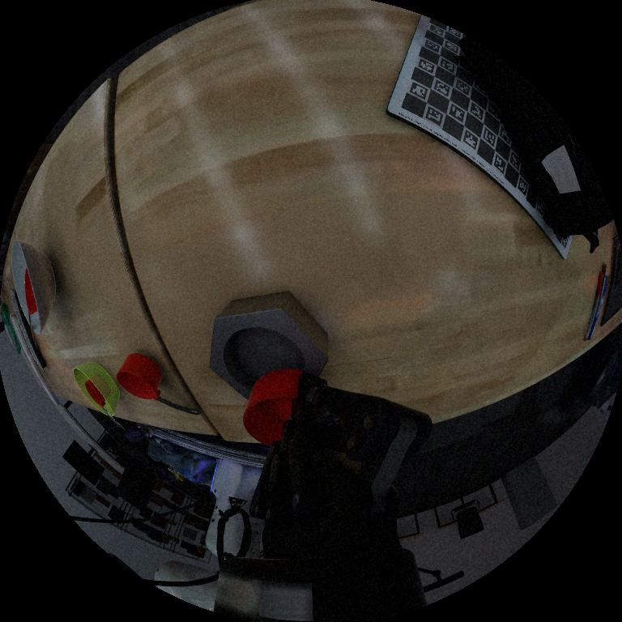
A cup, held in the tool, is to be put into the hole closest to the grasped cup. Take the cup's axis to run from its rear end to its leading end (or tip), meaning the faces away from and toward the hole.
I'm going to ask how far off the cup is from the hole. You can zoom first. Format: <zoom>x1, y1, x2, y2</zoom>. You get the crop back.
<zoom>140, 260, 360, 480</zoom>
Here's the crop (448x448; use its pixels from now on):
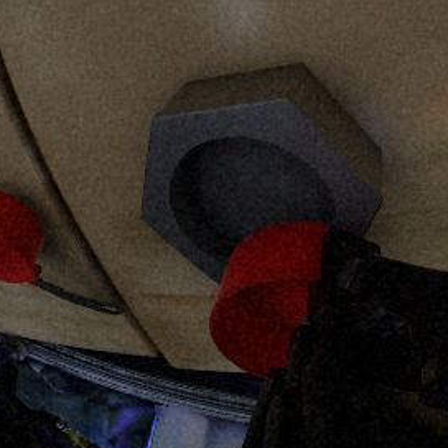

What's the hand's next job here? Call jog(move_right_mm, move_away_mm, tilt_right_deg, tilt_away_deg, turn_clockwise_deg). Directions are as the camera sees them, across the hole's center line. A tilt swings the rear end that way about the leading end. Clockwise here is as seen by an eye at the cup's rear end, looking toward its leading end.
jog(-30.9, -25.6, -4, 2, 0)

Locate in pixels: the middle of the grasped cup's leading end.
(306,279)

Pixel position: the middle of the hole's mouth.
(249,213)

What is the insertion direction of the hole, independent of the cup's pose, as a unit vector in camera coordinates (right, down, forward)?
[0.06, -0.41, 0.91]

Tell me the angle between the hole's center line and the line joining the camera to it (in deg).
42°

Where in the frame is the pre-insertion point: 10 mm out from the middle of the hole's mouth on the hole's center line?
(243,228)

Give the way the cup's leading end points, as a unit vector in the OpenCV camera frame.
[-0.02, -0.39, 0.92]

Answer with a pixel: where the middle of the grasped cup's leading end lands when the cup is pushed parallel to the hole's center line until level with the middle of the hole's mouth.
(308,272)
